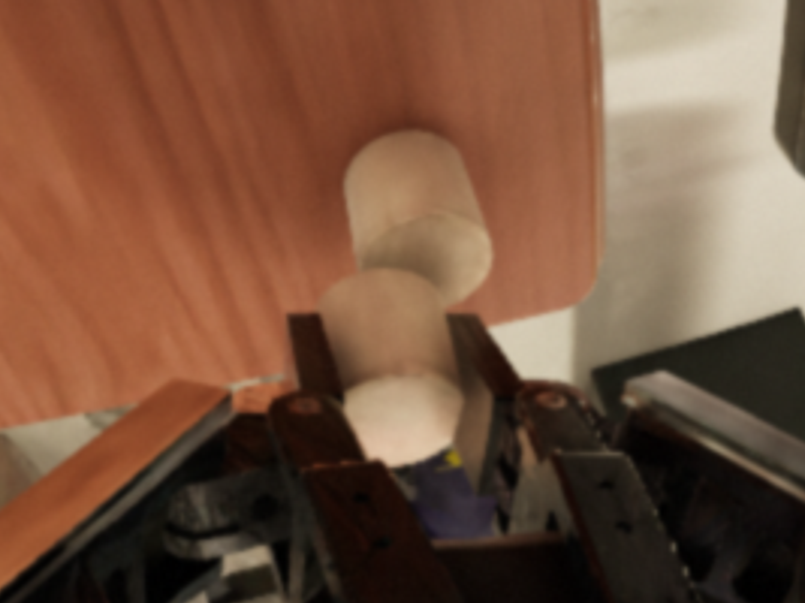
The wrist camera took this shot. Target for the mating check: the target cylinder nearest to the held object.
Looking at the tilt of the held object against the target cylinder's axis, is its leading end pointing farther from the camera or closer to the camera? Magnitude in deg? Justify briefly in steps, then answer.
Leading end at [377, 318]
20 mm back along its center line: [390, 388]
If it were straight, that would be at [390, 391]
The difference has a component of 2.8 px closer to the camera
At about 3.03 px/mm, that's 2.8 / 3.03 = 0.9 mm
Its back end leans asin(0.9 / 20) = 3° that way, so its leading end points farther from the camera
Answer: Farther, 3°

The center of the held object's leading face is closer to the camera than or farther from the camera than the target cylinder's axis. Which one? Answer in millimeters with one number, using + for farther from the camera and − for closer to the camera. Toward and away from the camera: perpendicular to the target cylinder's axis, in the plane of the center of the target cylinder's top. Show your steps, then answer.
Leading end at [377, 318], target cylinder at [426, 267]
Gap along the axis ≈ 3.2 mm
Pushed straight on, it lands at [375, 307]
Its miss has a component of 28.1 px farther from the camera
Scale that way ≈ 3.25 px/mm
Offset = 28.1 / 3.25 = 8.6 mm
Answer: 8.6

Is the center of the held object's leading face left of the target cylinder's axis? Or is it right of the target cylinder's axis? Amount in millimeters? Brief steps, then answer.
Leading end at [377, 318], target cylinder at [426, 267]
Gap along the axis ≈ 3.2 mm
Pushed straight on, it lands at [375, 307]
Its miss has a component of 58.2 px left
Scale that way ≈ 4.66 px/mm
Offset = 58.2 / 4.66 = 12.5 mm
Answer: Left, 12.5 mm
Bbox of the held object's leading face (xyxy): [310, 267, 443, 363]
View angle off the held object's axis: 45°
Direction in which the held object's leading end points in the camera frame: [-0.03, -0.67, 0.75]
